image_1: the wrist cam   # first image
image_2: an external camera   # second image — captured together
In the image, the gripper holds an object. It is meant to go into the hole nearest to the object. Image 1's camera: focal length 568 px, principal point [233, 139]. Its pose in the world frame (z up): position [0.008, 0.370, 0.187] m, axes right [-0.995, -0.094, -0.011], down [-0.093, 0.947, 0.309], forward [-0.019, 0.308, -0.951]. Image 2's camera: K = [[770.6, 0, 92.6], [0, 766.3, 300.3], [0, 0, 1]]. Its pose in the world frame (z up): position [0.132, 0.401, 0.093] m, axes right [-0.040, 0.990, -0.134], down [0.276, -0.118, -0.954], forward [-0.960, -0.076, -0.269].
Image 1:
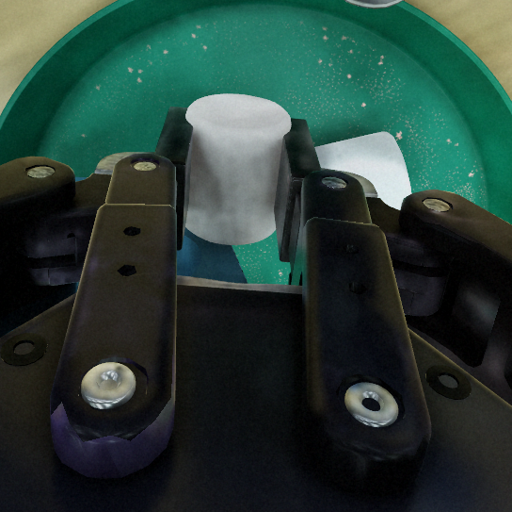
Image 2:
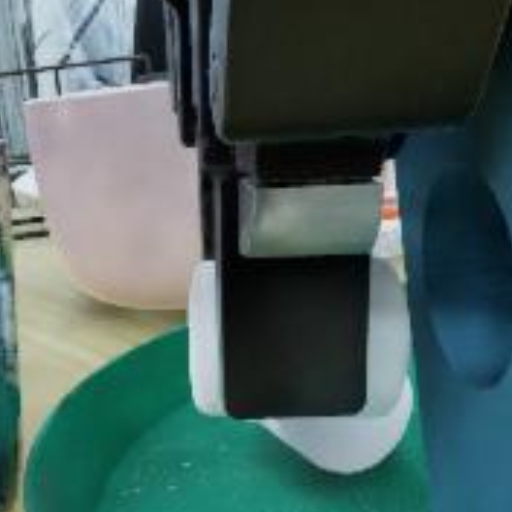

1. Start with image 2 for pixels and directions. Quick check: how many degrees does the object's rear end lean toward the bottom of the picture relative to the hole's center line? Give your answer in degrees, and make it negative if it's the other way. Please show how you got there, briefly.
Leading end at [384, 336]
30 mm back along its center line: [208, 337]
If it were straight, that would be at [209, 356]
The difference has a component of 19.3 px toward the top of the picture
At about 5.74 px/mm, that's 19.3 / 5.74 = 3.4 mm
Its rear end leans asin(3.4 / 30) = 7° that way, so its leading end points toward the bottom of the picture
Answer: -7
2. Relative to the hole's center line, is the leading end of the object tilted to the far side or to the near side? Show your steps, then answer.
If it were straight, the object would be seen about 74° from end-on
It's seen about 71° from end-on
Its rear end leans 74 - 71 = 3° to the near side, so its leading end points to the far side
Answer: far side
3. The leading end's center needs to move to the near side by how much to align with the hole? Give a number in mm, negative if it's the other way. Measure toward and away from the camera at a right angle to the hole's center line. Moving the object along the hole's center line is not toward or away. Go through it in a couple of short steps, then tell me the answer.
Image 2: leading end at [384, 336], hole at [463, 277]
Image 1: leading end at [229, 218], hole at [139, 254]
Let g be the gap along the axis, d the offset away from image 2's camera, and s the offset downward in image 2
s ≈ 7.8 mm
In image 2 it looks 13.3 mm out along the axis: 0.93 g + 0.36 d - 0.01 s = 13.3
In image 1 it looks 24.0 mm across the axis (right is positive): 0.98 d - 0.19 s = 24.0
Solving: g = 4.3 mm, d = 26.0 mm
Answer: 26.0
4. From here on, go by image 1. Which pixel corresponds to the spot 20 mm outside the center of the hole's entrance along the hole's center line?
[143, 180]
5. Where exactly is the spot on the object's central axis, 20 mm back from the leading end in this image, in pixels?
[235, 154]
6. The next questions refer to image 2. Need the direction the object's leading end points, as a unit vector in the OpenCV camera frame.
[1.00, 0.00, -0.03]
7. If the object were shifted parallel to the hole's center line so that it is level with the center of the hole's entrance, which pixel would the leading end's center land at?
[410, 333]
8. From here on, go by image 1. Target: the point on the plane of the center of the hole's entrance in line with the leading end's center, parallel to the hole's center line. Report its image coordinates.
[227, 232]
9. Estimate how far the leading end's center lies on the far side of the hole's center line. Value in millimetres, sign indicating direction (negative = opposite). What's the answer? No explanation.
14.6
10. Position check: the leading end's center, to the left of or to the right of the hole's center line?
right
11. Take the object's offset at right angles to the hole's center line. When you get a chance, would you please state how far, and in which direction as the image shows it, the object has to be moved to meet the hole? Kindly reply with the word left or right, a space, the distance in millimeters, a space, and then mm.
left 22.8 mm
